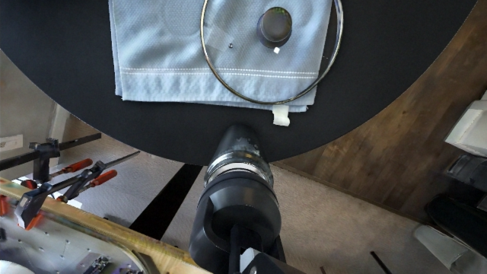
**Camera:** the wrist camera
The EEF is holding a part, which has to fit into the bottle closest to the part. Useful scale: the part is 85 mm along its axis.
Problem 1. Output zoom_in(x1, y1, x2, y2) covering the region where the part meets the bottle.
zoom_in(150, 120, 290, 260)
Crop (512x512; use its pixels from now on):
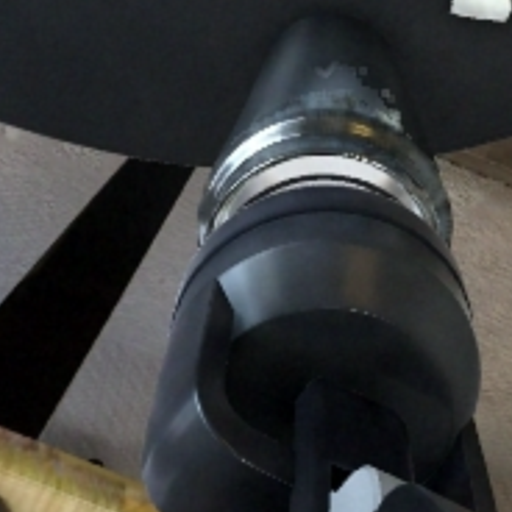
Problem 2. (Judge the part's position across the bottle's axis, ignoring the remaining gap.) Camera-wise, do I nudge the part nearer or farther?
nearer
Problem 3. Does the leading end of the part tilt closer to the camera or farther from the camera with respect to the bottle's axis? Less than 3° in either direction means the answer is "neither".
neither
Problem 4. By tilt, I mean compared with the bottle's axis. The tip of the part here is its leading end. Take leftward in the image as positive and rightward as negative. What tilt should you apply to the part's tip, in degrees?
-2°
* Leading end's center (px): (322, 276)
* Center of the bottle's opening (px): (323, 263)
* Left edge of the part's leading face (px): (209, 273)
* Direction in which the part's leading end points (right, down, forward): [-0.04, -0.23, 0.97]
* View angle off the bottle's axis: 31°
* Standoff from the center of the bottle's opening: 2 mm
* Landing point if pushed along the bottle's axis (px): (322, 273)
